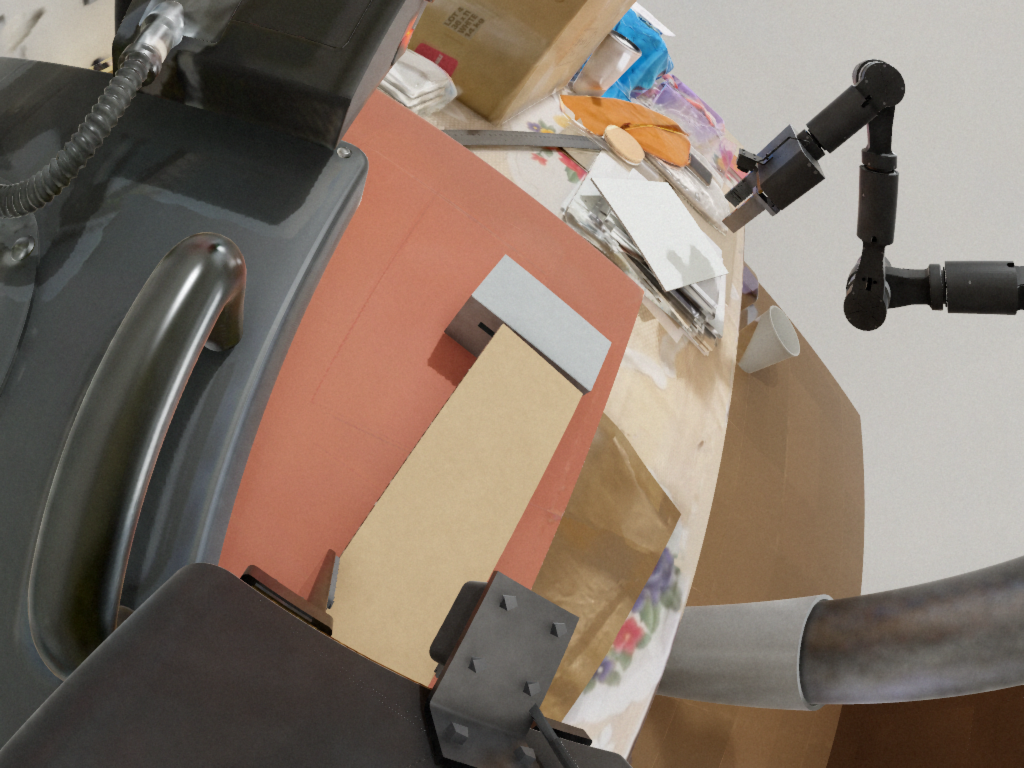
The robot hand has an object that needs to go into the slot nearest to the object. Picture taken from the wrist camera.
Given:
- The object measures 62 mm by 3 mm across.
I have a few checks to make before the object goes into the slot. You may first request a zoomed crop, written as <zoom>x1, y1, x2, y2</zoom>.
<zoom>240, 270, 730, 760</zoom>
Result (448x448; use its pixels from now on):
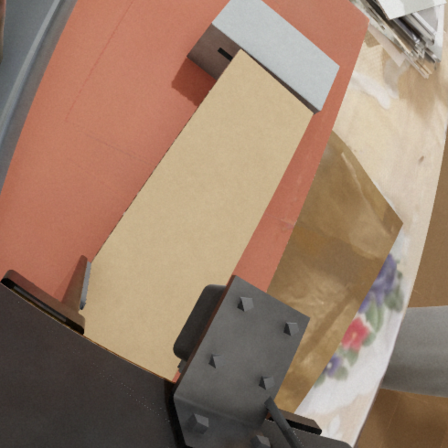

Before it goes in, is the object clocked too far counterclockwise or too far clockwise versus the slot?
clockwise

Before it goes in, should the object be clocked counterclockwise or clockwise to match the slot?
counterclockwise

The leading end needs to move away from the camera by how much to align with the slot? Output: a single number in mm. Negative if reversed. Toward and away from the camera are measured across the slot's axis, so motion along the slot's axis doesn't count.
20.8

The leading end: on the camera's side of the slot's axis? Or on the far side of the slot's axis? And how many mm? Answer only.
Camera's side, 20.8 mm

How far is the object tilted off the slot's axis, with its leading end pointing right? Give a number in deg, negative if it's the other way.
1.0

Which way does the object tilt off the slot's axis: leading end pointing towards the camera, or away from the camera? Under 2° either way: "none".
none

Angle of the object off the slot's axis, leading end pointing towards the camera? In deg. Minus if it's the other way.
1.1
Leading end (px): [277, 82]
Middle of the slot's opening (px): [255, 78]
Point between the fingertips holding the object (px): [137, 317]
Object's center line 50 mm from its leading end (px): [240, 143]
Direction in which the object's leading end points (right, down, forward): [0.44, -0.70, 0.56]
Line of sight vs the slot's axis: 51.2°
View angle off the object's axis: 51.3°
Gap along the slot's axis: 10.9 mm
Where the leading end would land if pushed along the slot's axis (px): [283, 71]
